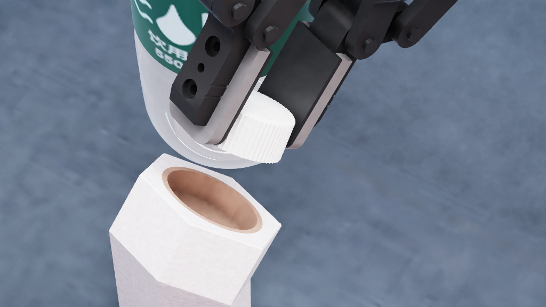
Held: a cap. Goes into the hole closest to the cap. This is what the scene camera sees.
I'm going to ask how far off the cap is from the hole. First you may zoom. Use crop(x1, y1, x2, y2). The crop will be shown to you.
crop(90, 50, 320, 280)
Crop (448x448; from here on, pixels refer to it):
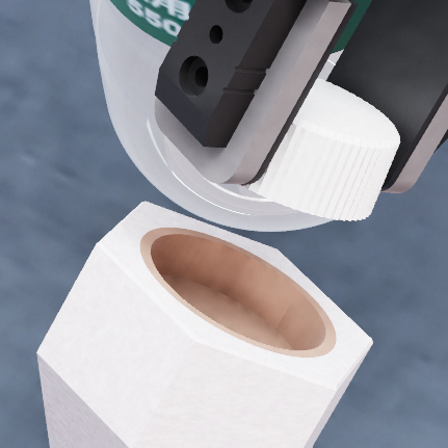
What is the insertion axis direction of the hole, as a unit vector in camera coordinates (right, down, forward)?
[-0.47, 0.82, 0.34]
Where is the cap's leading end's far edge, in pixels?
x=297, y=154
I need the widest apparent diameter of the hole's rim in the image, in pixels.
197 px
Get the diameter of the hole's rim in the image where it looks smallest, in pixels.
73 px
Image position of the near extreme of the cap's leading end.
x=269, y=199
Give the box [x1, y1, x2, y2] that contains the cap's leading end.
[195, 133, 371, 221]
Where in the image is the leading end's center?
x=283, y=176
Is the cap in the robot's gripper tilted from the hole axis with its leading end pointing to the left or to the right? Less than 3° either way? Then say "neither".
Right
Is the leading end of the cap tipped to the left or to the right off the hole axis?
Right
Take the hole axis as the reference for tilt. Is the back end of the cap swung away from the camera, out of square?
Yes
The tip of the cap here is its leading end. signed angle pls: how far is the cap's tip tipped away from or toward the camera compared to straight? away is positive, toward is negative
-4°
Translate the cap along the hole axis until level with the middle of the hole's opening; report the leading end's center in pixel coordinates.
x=218, y=292
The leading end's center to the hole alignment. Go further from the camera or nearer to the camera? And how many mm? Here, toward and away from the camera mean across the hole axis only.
Further, 5 mm
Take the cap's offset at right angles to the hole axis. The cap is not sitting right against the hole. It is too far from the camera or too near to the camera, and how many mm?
Too near to the camera, by 5 mm.
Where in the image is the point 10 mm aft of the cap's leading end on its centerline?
x=306, y=122
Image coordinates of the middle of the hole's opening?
x=238, y=291
